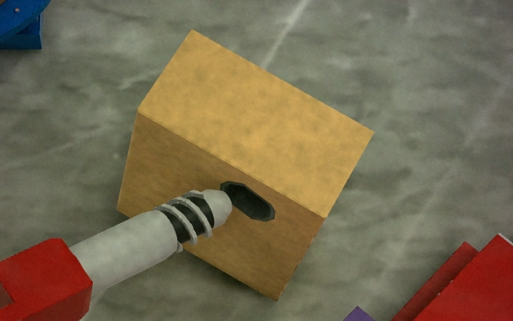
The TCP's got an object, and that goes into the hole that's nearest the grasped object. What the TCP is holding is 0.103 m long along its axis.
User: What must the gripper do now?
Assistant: Tilt the object's rear end 29° right and 6° farther from the camera, pivoting on its leading end. Shift the object 5.3 mm right and 1.8 mm farther from the camera. Then push it straight in.

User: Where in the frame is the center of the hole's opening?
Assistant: (247, 201)

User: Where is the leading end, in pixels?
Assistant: (225, 201)

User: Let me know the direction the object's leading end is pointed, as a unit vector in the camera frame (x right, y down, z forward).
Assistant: [0.79, -0.38, 0.48]

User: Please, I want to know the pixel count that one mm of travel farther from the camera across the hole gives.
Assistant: 1.5

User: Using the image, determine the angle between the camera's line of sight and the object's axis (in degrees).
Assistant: 63°

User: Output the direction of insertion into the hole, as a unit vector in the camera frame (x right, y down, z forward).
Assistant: [0.46, -0.76, 0.46]

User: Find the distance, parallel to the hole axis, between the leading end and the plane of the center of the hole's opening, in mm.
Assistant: 4.3 mm

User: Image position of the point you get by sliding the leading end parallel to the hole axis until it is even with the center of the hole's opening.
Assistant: (233, 189)

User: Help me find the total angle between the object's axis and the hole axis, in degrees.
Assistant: 29°
